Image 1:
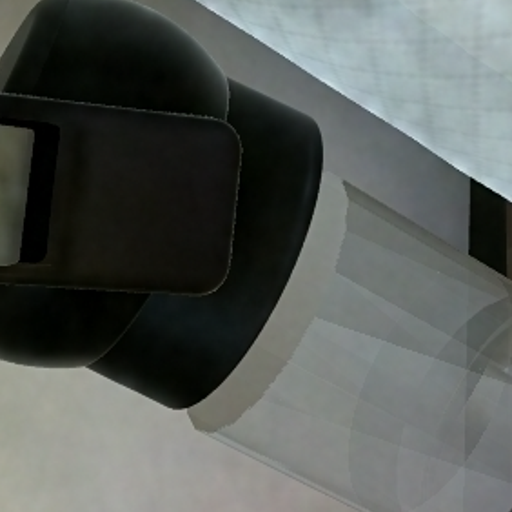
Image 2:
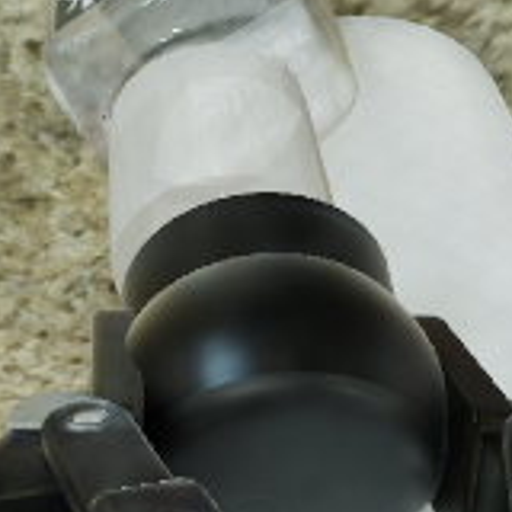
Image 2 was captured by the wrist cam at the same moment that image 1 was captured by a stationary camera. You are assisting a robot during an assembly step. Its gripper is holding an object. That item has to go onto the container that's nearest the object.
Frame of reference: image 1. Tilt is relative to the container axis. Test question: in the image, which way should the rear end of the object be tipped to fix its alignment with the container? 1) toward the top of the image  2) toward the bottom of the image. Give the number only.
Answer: 1
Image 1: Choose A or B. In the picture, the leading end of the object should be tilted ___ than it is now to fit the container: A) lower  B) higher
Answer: A
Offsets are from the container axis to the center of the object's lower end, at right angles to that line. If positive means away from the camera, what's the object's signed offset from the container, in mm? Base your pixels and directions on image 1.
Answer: +4.9 mm
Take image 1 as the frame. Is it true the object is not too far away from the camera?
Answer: No
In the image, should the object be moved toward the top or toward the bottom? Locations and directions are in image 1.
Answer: Bottom
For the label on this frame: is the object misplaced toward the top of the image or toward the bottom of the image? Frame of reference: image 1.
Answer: Top
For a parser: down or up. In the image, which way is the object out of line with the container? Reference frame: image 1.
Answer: up
